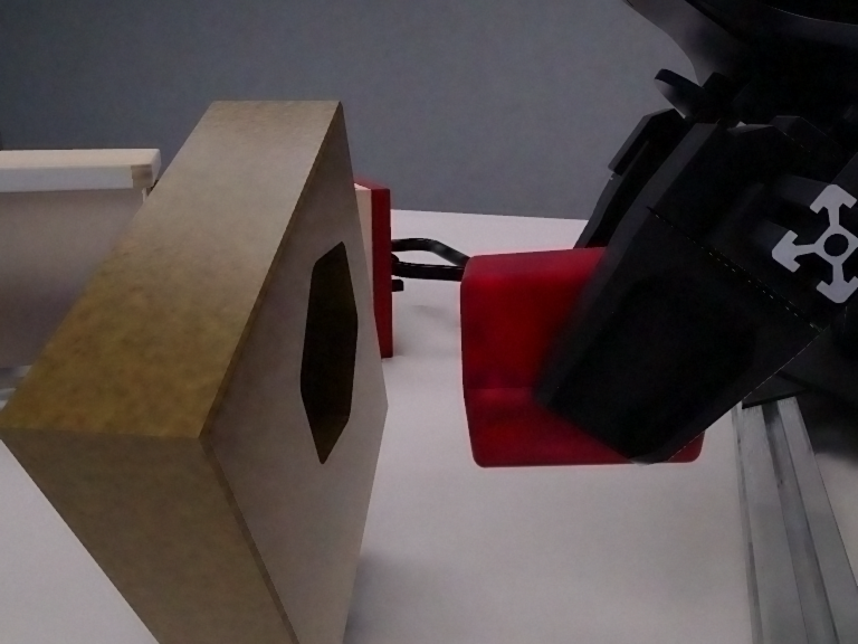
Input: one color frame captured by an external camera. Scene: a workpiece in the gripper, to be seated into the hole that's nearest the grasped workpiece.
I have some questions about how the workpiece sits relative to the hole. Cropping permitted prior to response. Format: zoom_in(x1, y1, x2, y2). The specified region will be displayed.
zoom_in(140, 90, 620, 570)
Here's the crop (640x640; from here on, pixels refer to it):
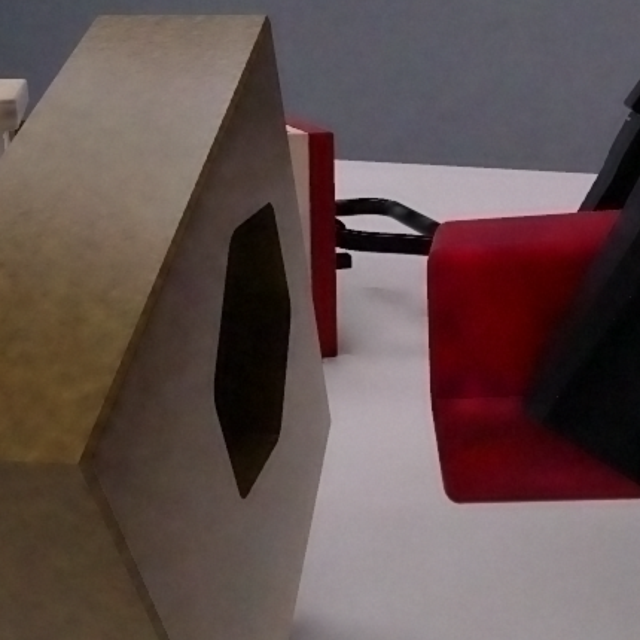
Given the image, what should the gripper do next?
Tilt the workpiece's tail end 5° toward the bottom of the picture, pivoting on its leading end. Then guide it straight in.
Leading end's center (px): (439, 359)
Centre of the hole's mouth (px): (258, 346)
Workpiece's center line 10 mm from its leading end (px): (506, 356)
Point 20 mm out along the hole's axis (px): (386, 351)
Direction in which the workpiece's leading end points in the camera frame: [-0.99, 0.05, 0.13]
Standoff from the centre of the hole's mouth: 28.1 mm
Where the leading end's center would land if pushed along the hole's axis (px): (257, 351)
